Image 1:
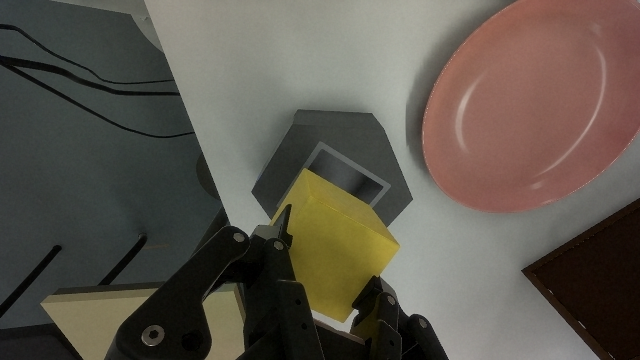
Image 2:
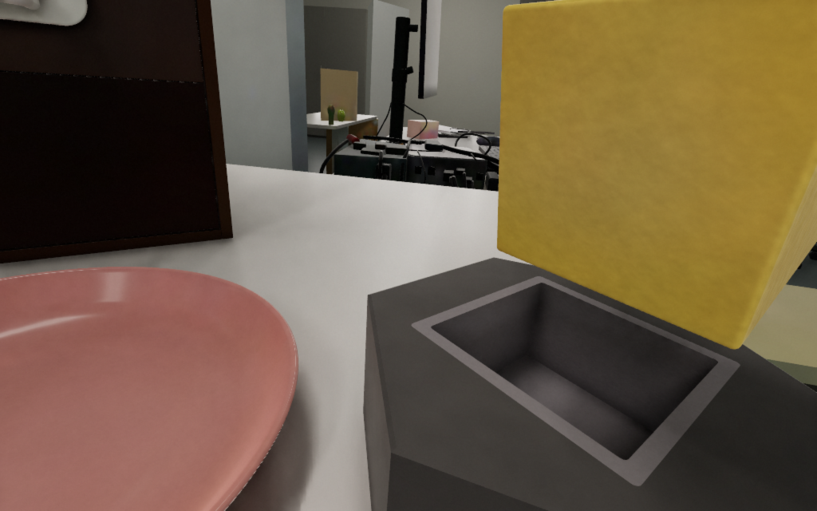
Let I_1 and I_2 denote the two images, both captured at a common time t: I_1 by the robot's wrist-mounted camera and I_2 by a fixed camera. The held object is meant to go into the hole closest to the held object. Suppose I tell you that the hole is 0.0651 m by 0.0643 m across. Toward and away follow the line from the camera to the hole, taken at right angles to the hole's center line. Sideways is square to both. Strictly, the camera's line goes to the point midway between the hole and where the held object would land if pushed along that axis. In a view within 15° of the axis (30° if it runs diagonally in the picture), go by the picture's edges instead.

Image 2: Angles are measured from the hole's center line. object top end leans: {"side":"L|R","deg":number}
{"side":"L","deg":4}

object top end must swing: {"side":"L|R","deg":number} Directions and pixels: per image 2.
{"side":"R","deg":4}

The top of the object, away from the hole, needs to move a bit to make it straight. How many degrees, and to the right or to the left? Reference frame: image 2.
4° to the right

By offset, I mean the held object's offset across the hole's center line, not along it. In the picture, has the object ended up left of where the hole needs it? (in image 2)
No

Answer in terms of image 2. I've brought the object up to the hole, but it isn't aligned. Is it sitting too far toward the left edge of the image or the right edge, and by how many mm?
The right edge, 12.9 mm

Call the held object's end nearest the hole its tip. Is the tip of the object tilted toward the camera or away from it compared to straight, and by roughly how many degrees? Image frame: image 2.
Away from the camera, 11°

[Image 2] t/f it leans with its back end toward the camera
true
